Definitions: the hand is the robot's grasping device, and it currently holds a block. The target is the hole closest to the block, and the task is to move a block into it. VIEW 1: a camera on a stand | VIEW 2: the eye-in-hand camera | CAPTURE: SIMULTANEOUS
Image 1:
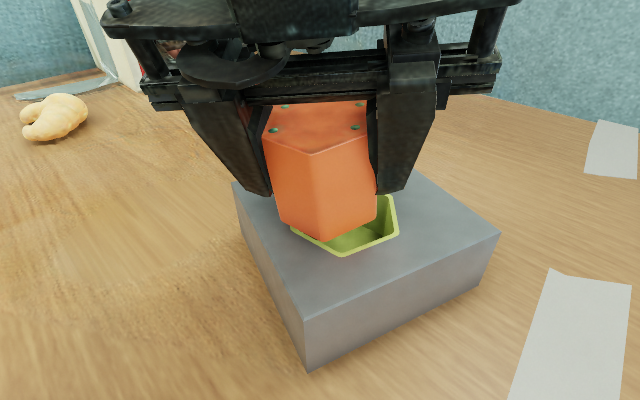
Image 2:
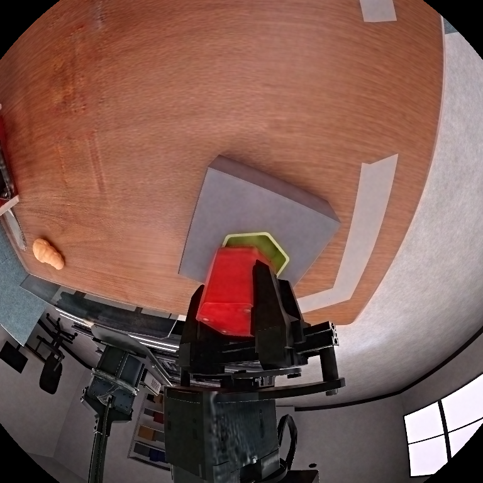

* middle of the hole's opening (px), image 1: (343, 212)
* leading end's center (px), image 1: (327, 201)
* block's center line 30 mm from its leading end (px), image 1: (320, 139)
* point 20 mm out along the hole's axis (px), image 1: (344, 172)
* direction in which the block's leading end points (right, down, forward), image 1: [0.10, 0.74, 0.66]
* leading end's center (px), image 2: (241, 268)
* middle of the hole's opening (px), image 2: (251, 261)
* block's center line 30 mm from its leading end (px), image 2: (235, 308)
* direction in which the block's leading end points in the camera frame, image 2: [0.11, -0.66, 0.74]
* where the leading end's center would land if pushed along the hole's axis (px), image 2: (242, 264)
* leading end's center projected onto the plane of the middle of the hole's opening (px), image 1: (327, 209)
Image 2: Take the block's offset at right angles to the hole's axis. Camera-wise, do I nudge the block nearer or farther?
nearer
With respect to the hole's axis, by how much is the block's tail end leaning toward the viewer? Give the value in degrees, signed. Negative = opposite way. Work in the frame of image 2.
-6
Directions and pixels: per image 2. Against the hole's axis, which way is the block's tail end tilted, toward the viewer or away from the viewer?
away
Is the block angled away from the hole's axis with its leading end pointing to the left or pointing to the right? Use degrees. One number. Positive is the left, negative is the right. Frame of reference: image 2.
-1
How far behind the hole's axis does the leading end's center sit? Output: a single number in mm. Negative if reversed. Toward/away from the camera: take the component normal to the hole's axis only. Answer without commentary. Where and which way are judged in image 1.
2
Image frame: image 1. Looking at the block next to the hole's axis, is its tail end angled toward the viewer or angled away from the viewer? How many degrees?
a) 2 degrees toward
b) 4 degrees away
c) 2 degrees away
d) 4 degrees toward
d
